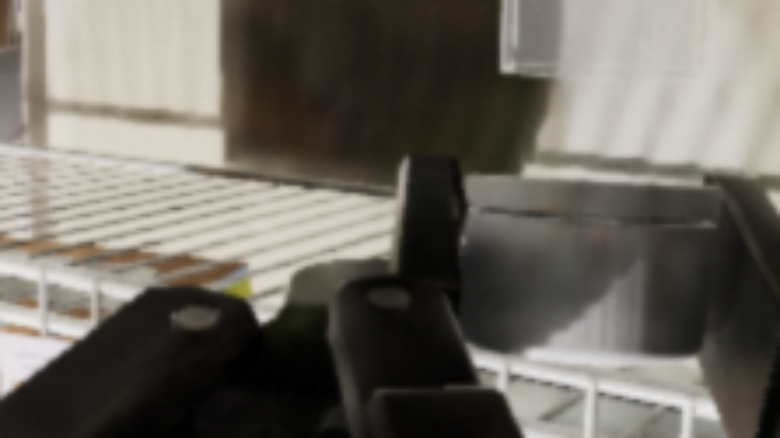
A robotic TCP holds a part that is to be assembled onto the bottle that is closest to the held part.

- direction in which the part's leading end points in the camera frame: [0.05, -1.00, -0.04]
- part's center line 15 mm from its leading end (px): x=585, y=302
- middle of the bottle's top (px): x=603, y=71
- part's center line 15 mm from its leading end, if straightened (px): x=585, y=299
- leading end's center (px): x=592, y=180

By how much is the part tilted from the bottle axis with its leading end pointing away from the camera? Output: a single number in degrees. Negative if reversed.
+9

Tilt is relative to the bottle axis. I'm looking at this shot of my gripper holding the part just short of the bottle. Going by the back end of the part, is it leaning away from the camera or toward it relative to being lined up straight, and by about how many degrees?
Toward the camera, 9°
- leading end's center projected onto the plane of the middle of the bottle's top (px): x=597, y=73

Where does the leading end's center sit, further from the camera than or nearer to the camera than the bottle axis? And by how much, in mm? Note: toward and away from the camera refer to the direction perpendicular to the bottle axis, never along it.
Can't tell exactly from this view: somewhere between 17.0 mm nearer and 8.0 mm further. A closer look or another angle would help.
